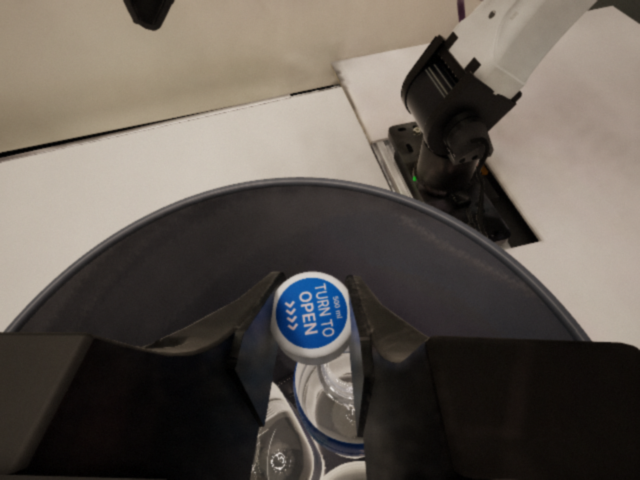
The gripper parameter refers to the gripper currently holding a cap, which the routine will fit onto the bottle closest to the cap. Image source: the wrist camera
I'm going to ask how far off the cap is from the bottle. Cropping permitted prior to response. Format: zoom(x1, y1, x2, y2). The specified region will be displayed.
zoom(230, 210, 450, 430)
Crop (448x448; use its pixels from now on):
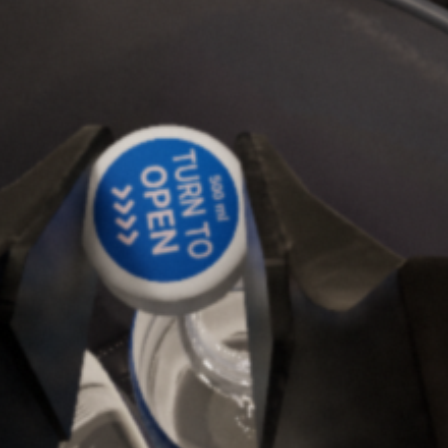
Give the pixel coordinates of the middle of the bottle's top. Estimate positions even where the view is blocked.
(251, 293)
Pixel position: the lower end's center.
(171, 229)
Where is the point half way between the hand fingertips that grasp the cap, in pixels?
(172, 121)
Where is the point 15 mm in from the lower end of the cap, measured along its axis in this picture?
(166, 209)
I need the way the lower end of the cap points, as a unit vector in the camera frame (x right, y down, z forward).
[0.04, 0.43, 0.90]
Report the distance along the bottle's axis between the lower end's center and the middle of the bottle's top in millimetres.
Unclear when looking along the axis: about 4 to 19 mm. A side view would settle it.
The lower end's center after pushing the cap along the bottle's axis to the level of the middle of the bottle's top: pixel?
(176, 248)
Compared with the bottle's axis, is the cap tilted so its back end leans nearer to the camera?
yes
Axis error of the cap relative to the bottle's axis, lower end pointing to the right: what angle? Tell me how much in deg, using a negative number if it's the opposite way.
-1.5
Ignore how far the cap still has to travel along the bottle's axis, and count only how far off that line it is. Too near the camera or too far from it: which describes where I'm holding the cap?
Too far from it.
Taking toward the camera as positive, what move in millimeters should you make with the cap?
11 mm
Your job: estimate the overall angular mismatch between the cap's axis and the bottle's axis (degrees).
6.9°
